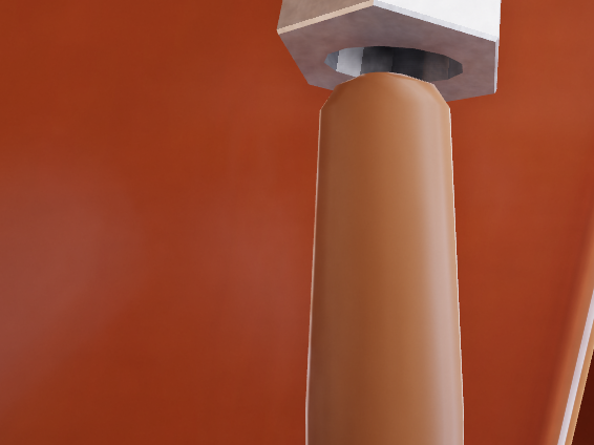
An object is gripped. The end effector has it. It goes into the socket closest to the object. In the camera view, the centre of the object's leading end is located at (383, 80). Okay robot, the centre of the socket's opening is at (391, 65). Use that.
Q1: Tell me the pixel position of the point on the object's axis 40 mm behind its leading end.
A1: (382, 419)
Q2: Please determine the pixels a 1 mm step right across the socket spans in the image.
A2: 7.4
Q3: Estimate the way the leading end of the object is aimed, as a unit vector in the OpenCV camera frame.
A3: [0.01, -0.98, 0.20]
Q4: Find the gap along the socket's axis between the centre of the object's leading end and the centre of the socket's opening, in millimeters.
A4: 3.8 mm
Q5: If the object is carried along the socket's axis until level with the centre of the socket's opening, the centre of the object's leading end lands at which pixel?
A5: (387, 53)
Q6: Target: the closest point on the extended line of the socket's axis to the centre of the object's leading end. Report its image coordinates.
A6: (388, 91)
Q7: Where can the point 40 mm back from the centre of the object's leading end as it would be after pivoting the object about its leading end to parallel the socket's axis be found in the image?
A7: (339, 433)
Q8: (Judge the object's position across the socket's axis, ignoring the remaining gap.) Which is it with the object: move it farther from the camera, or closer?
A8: Move it farther from the camera, 3.4 mm.
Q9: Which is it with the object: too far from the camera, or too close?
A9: Too close to the camera, 3.4 mm.
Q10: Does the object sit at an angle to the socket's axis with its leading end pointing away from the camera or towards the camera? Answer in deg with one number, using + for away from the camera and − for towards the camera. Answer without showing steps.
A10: -12.0
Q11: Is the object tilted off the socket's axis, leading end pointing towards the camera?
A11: yes
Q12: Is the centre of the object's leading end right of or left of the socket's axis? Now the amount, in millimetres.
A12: left, 0.8 mm
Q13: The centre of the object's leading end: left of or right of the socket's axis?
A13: left
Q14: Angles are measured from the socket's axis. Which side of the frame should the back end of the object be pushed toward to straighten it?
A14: Left
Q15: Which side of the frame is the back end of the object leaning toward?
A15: Right
